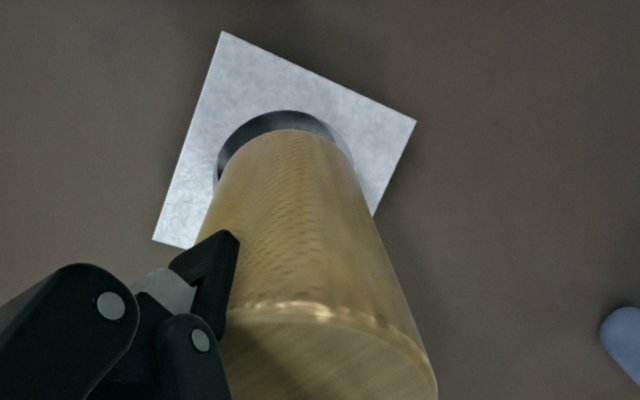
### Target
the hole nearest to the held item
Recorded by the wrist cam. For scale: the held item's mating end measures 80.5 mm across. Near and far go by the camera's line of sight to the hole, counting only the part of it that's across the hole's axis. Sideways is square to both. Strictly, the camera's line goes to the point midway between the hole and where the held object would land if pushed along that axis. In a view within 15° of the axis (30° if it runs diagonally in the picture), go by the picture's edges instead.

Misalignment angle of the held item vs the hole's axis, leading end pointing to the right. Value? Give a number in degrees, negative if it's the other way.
10

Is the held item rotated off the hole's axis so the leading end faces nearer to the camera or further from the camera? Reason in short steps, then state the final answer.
Leading end at [290, 196]
50 mm back along its center line: [290, 246]
If it were straight, that would be at [302, 226]
The difference has a component of 14.5 px further from the camera
At about 2.02 px/mm, that's 14.5 / 2.02 = 7.2 mm
Its tail end leans asin(7.2 / 50) = 8° that way, so its leading end points nearer to the camera
Answer: Nearer

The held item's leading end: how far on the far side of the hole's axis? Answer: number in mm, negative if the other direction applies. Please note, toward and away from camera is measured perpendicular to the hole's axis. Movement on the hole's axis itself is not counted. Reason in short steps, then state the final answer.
Leading end at [290, 196], hole at [286, 184]
Gap along the axis ≈ 10.3 mm
Pushed straight in, it lands at [288, 191]
Its miss has a component of 7.4 px further from the camera
Scale that way ≈ 1.6 px/mm
Offset = 7.4 / 1.6 = 4.6 mm
Answer: 4.6

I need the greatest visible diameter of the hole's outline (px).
144

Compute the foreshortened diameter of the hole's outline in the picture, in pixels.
137

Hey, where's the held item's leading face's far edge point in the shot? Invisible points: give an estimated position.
[313, 248]

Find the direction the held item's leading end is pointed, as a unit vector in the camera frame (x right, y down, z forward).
[-0.07, -0.47, 0.88]
